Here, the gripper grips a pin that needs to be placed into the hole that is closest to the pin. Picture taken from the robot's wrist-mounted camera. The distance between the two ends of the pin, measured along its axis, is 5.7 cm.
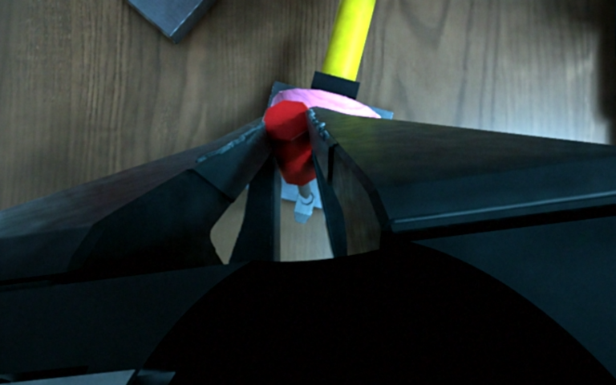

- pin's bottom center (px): (306, 196)
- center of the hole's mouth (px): (306, 197)
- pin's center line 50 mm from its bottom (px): (290, 133)
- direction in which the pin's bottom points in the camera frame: [0.09, 0.41, 0.91]
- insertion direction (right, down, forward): [0.00, 0.04, 1.00]
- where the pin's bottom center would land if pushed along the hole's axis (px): (306, 198)
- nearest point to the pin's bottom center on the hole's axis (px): (305, 195)
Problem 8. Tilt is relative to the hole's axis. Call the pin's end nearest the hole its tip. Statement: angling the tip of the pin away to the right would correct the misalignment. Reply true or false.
false
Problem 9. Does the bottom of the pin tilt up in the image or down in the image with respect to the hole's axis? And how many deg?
down, 22°
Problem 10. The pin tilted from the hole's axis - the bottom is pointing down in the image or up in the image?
down
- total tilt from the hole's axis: 23°
